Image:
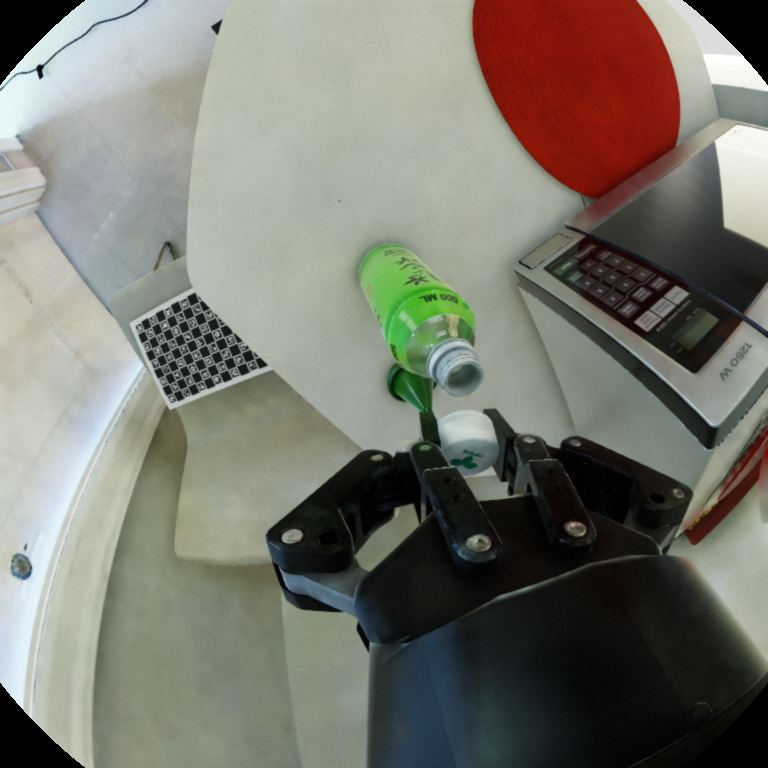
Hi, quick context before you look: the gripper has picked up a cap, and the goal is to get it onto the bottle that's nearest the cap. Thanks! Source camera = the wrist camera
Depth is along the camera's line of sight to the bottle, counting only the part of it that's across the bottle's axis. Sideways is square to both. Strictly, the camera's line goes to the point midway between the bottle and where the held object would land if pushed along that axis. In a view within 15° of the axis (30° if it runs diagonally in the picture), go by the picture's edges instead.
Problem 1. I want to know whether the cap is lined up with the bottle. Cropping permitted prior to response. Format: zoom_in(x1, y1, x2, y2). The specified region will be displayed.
zoom_in(350, 350, 500, 500)
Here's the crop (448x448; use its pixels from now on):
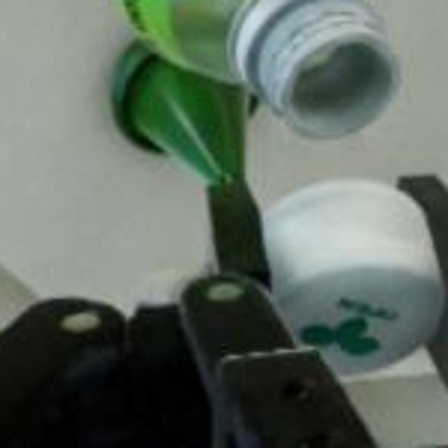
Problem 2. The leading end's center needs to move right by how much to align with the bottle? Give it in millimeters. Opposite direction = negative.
14.6
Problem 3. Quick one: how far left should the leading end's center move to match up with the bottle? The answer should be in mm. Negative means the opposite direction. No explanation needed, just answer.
-14.6
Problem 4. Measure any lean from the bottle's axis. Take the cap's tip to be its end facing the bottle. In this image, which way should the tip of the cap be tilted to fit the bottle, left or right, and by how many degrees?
Left, 12.5 degrees
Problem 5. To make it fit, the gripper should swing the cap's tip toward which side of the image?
Left
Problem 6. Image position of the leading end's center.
[336, 241]
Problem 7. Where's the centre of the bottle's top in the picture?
[342, 89]
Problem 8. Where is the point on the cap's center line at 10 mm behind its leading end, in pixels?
[345, 289]
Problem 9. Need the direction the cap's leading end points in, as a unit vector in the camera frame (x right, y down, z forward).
[0.01, -0.64, 0.76]
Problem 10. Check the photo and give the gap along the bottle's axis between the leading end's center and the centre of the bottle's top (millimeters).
37.0 mm
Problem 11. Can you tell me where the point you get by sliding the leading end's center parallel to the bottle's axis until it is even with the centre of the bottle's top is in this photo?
[262, 106]
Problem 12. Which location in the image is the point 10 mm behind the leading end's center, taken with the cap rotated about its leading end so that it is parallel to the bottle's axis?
[359, 285]
